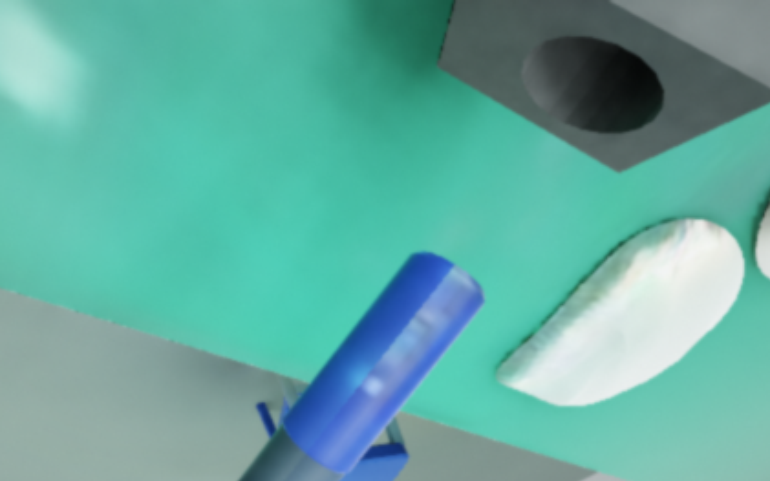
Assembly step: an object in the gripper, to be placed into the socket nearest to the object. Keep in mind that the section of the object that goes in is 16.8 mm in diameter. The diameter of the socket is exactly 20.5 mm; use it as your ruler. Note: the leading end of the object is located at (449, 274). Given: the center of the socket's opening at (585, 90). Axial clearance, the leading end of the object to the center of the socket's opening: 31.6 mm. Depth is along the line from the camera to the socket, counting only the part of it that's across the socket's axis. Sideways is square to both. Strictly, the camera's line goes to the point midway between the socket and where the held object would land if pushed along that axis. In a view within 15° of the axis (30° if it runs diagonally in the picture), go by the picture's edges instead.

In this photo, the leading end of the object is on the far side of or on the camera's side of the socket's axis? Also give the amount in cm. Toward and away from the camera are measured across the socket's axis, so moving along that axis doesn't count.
far side, 0.45 cm

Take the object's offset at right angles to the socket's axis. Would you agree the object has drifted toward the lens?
No

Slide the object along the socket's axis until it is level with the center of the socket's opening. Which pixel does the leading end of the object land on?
(576, 106)

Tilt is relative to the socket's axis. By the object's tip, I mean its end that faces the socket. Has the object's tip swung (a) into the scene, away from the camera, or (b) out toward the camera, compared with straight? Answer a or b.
a

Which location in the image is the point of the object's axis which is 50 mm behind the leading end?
(294, 471)

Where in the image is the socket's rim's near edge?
(619, 45)

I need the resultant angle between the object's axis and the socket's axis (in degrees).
8°
